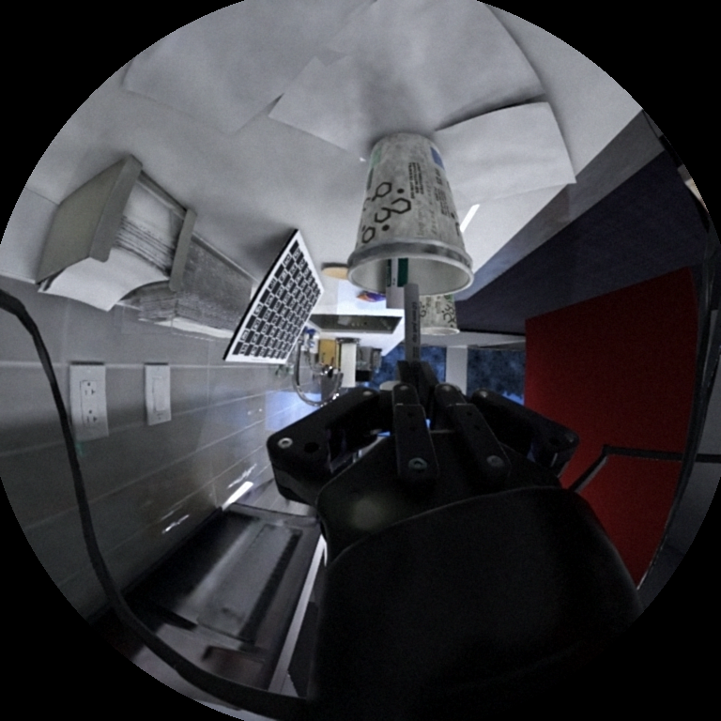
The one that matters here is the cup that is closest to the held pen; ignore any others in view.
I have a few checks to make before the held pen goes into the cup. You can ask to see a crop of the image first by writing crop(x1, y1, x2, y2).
crop(320, 190, 520, 390)
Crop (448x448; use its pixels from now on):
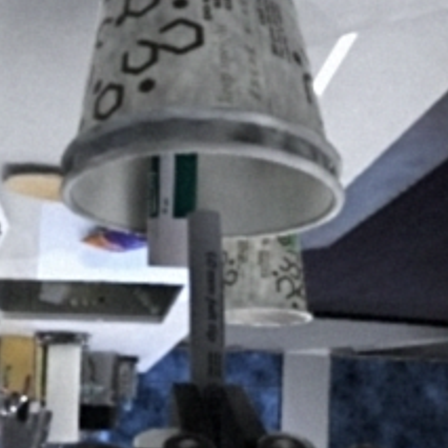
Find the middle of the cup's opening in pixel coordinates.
(202, 204)
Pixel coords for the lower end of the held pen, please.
(203, 217)
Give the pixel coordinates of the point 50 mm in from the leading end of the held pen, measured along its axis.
(206, 372)
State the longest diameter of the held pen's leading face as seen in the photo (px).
35 px
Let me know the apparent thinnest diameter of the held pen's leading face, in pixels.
15 px
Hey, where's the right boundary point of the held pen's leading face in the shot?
(221, 217)
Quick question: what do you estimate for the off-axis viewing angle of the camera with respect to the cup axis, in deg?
71°
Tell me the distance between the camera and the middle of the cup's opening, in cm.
18.9 cm
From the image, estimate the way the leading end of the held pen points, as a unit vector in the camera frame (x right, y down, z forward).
[0.04, -0.98, 0.18]
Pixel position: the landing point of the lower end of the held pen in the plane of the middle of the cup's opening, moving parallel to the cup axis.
(203, 204)
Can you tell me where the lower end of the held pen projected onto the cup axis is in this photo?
(202, 217)
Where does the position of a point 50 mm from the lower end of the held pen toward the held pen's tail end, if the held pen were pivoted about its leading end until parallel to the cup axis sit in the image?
(201, 375)
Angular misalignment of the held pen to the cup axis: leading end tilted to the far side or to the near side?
Far side
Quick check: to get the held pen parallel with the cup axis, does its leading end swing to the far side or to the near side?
Near side
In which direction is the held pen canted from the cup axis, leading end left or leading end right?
Left
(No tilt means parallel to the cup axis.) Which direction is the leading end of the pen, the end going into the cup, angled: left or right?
left
